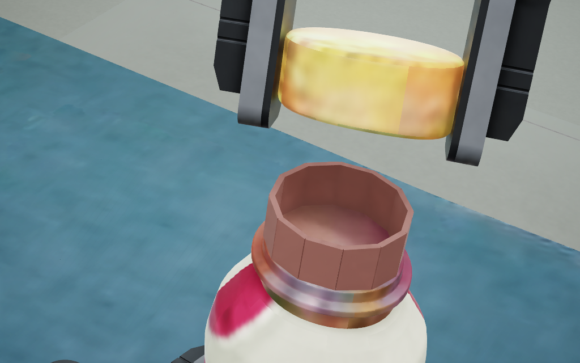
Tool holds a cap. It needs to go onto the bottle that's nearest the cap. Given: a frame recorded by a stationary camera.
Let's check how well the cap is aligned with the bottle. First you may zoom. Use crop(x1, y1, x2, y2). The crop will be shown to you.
crop(130, 0, 470, 340)
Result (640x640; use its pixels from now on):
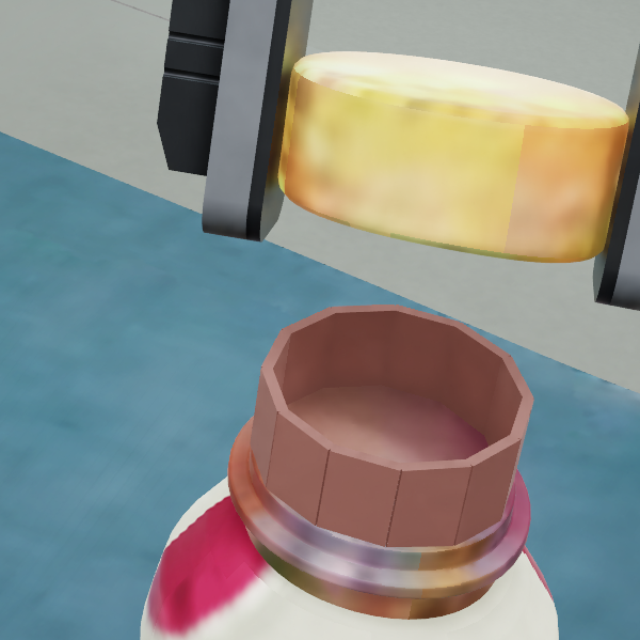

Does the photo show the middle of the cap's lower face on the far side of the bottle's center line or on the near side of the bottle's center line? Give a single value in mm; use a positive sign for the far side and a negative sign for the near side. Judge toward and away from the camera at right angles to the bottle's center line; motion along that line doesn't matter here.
2.0

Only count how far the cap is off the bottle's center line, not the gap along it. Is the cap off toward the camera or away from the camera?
away from the camera

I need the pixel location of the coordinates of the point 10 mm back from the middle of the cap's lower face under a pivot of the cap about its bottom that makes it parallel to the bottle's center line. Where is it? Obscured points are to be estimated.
(456,146)

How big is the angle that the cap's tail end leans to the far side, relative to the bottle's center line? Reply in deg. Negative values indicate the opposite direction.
18

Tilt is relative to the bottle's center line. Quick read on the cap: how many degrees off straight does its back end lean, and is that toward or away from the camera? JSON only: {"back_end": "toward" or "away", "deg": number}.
{"back_end": "away", "deg": 18}

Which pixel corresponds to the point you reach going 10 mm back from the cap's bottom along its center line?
(456,136)

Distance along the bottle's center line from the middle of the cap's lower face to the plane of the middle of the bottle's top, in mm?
22.4 mm

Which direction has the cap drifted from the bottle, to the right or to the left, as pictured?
It has drifted to the right.

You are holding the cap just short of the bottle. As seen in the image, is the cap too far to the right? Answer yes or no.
Yes

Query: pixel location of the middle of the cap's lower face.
(442,221)

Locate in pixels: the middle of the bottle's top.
(398,382)

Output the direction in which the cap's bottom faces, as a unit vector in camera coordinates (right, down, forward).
[-0.14, 0.94, 0.30]
